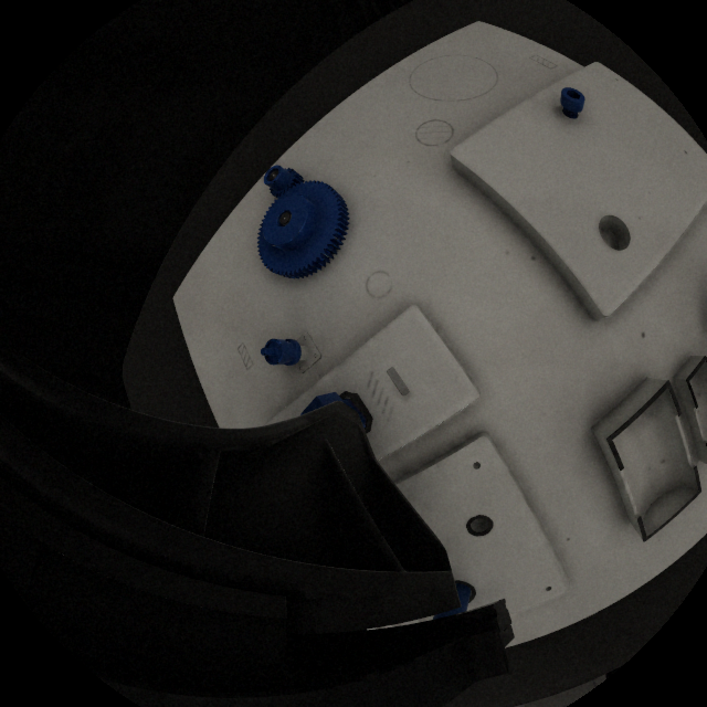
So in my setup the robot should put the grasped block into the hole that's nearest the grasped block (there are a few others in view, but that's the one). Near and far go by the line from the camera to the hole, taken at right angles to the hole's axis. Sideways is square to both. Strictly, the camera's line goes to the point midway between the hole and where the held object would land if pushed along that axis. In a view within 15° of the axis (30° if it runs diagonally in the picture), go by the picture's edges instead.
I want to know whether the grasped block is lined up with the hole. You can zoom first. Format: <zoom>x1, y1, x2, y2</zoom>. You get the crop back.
<zoom>290, 360, 410, 480</zoom>
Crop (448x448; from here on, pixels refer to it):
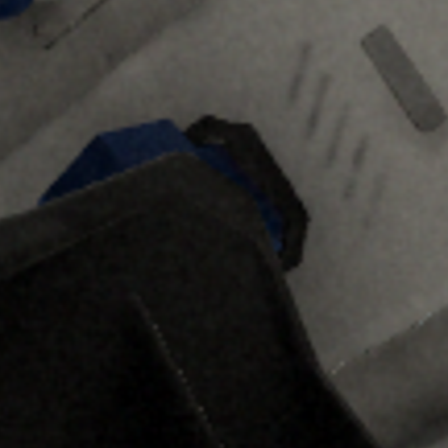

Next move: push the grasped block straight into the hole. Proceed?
Yes. It's lined up and straight, so push it straight in.
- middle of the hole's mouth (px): (238, 199)
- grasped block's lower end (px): (231, 197)
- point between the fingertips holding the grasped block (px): (161, 206)
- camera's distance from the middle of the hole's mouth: 14.0 cm
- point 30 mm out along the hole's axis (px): (113, 248)
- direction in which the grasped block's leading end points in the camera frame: [0.42, 0.01, 0.91]
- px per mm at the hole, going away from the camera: 6.8
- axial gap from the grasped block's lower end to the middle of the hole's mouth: 1.4 mm
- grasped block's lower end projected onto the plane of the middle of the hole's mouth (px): (236, 195)
